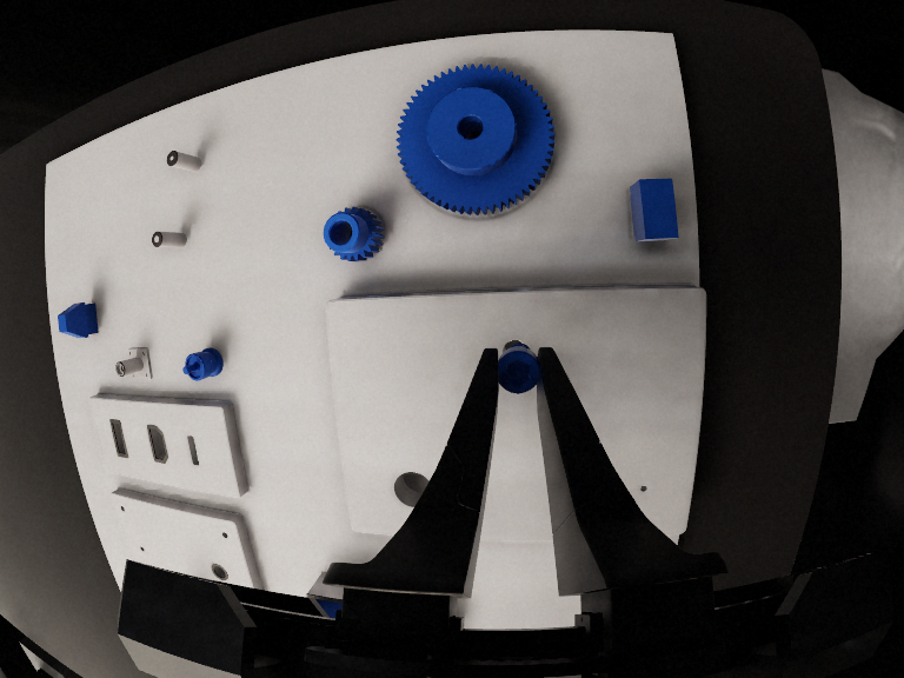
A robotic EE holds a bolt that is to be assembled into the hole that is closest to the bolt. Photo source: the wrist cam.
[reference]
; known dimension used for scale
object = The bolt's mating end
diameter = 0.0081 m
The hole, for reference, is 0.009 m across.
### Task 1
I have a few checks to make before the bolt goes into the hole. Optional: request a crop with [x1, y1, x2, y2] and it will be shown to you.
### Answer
[450, 290, 570, 410]
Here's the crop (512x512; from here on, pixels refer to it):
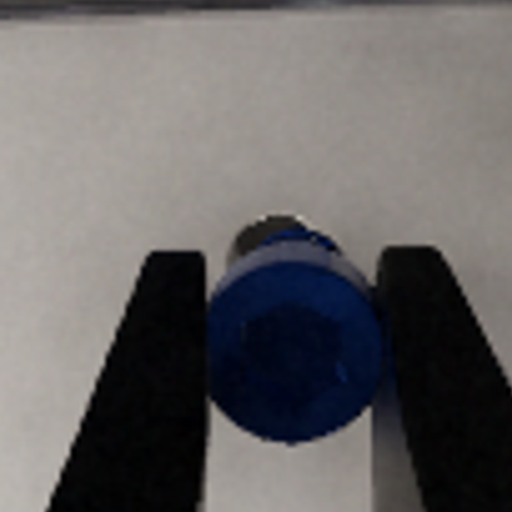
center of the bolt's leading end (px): (298, 276)
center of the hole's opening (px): (278, 266)
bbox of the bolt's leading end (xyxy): [247, 225, 349, 326]
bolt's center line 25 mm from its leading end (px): (292, 344)
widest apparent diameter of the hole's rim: 102 px
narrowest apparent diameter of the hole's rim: 100 px
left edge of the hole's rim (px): (227, 264)
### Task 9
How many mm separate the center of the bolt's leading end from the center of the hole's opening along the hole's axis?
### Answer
Hard to tell when looking along the axis: roughly 0 to 16 mm. A side view would settle it.
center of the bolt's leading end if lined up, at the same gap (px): (274, 295)
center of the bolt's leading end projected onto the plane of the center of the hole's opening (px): (301, 248)
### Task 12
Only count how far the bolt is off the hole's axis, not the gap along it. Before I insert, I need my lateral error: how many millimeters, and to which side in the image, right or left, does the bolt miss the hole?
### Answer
2.0 mm, right
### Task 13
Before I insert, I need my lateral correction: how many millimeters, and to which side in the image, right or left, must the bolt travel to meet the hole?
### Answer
2.0 mm, left
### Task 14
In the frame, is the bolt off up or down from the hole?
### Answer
up
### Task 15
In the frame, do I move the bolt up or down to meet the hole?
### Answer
down
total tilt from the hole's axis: 0.3°
